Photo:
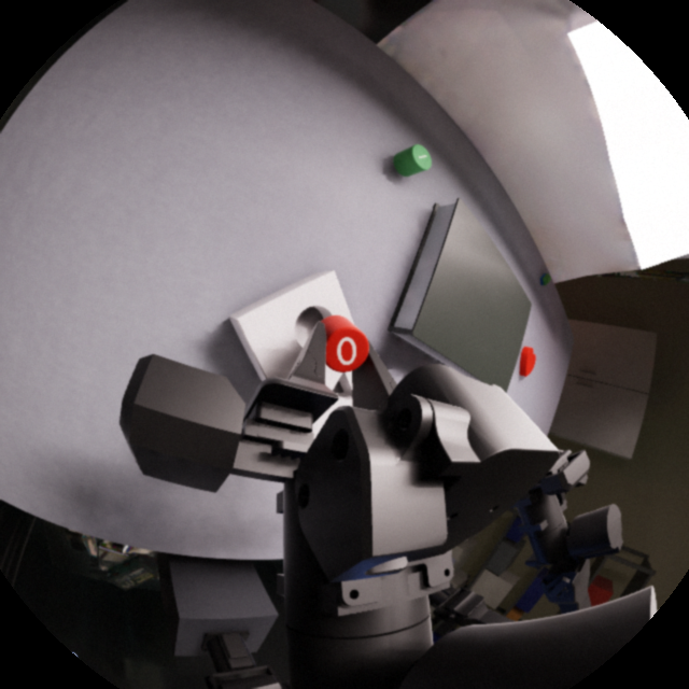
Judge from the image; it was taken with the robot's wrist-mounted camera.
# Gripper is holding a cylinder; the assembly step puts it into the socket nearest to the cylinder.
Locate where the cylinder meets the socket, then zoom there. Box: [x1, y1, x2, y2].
[280, 270, 400, 390]
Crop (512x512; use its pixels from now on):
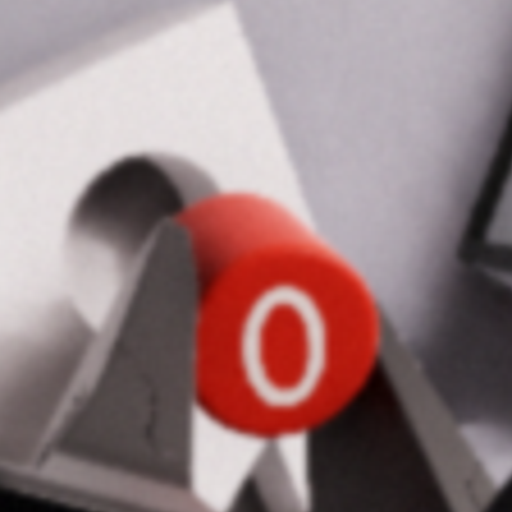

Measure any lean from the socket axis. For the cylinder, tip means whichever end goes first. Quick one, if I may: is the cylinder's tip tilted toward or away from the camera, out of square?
Away

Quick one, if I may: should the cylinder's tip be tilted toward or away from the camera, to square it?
Toward

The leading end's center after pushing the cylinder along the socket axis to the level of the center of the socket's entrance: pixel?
[187, 268]

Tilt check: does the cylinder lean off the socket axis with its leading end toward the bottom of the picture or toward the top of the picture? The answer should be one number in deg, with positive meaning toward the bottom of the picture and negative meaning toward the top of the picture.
-15

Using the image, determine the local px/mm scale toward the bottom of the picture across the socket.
6.2

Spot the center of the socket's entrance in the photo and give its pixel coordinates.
[152, 250]

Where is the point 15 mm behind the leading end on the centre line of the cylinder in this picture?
[256, 312]

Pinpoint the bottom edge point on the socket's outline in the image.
[129, 345]

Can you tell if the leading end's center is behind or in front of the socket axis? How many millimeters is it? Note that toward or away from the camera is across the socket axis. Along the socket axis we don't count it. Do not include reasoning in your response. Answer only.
Behind, 7.2 mm

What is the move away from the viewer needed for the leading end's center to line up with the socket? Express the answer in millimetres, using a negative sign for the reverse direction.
-7.2

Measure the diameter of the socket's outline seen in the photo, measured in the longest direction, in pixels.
196 px

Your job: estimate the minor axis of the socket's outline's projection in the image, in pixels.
172 px

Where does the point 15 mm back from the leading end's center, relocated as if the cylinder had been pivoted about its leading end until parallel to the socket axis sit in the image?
[281, 291]

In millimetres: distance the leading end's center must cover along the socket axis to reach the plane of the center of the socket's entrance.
13.8 mm

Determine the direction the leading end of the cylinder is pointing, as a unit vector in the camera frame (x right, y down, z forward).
[-0.29, -0.36, 0.89]

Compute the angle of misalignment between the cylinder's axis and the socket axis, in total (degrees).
18°
